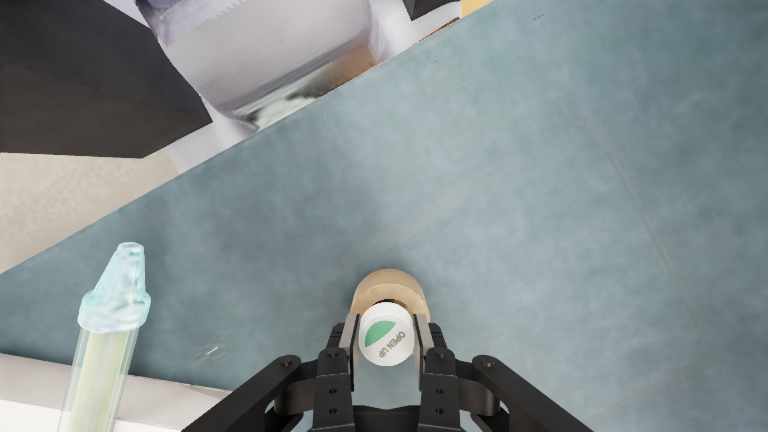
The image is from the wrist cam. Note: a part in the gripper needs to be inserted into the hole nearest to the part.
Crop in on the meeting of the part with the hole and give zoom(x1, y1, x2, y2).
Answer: zoom(310, 250, 430, 370)
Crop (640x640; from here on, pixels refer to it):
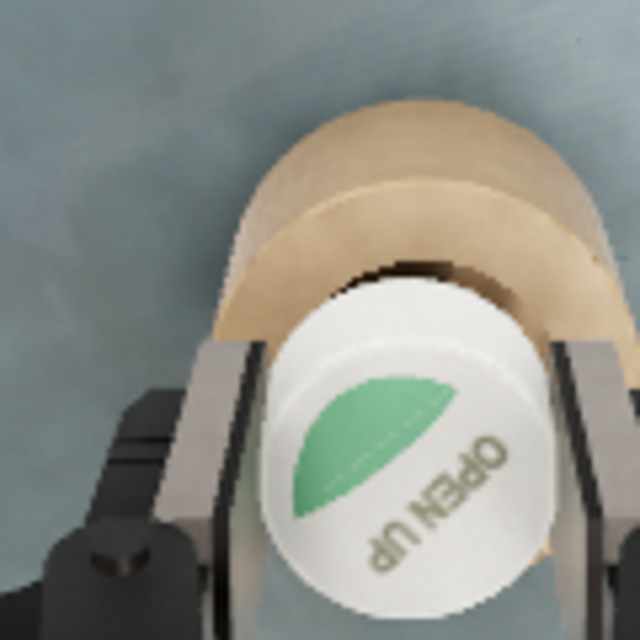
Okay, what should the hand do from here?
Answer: Shift the part 2 mm right and 6 mm farther from the camera. Then guide it straight in.
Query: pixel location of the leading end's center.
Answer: (407, 415)
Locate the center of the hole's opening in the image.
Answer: (424, 391)
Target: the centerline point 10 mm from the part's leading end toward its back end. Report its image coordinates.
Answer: (409, 463)
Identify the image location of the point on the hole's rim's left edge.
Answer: (288, 393)
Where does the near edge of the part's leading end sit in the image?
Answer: (405, 278)
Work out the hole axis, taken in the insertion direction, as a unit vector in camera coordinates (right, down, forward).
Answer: [0.00, -0.14, 0.99]
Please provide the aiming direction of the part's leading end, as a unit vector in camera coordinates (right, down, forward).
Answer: [-0.01, -0.14, 0.99]
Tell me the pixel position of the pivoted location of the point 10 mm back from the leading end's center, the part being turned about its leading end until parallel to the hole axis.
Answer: (408, 463)
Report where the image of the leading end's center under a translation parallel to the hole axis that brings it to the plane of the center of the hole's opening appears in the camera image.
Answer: (407, 342)
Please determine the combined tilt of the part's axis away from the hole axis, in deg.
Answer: 1°
